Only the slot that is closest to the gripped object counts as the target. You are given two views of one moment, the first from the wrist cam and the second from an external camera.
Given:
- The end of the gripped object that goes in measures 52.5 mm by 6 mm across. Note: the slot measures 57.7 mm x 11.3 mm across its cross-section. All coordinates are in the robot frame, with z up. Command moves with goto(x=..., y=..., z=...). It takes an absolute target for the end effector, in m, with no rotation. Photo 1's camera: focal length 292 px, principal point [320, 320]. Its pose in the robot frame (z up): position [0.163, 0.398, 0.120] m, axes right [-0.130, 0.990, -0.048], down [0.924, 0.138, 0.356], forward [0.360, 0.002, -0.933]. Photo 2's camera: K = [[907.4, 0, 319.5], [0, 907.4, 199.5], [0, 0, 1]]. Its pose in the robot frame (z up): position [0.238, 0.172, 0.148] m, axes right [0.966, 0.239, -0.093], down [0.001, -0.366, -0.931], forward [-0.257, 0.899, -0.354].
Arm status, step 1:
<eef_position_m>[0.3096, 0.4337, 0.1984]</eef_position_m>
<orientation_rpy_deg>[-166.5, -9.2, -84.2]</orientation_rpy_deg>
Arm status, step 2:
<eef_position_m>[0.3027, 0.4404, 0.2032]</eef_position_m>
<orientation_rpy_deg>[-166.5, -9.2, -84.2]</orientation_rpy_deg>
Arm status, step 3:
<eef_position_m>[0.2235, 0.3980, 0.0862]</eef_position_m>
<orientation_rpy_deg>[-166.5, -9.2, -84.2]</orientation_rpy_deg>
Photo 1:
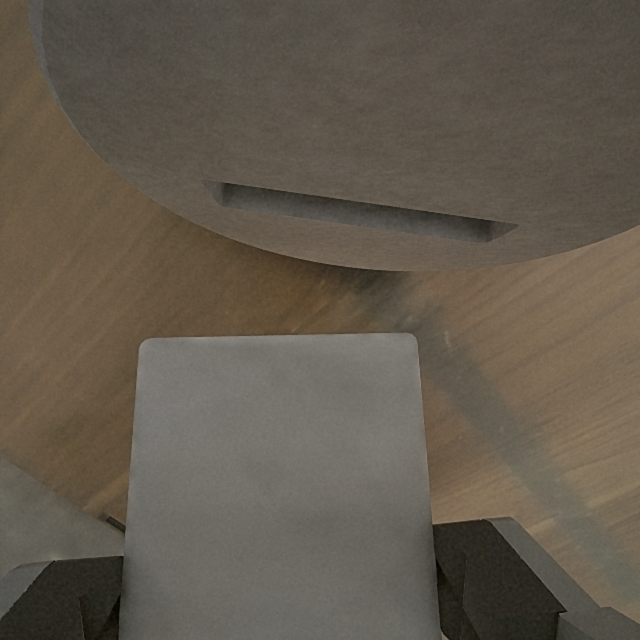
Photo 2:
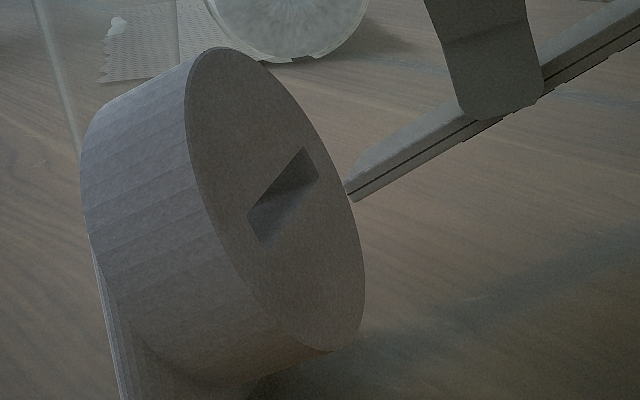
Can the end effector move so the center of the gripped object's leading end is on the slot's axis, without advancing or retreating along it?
goto(x=0.2232, y=0.4081, z=0.0870)

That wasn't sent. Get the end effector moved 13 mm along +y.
goto(x=0.2235, y=0.4110, z=0.0862)

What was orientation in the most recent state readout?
[-166.5, -9.2, -84.2]
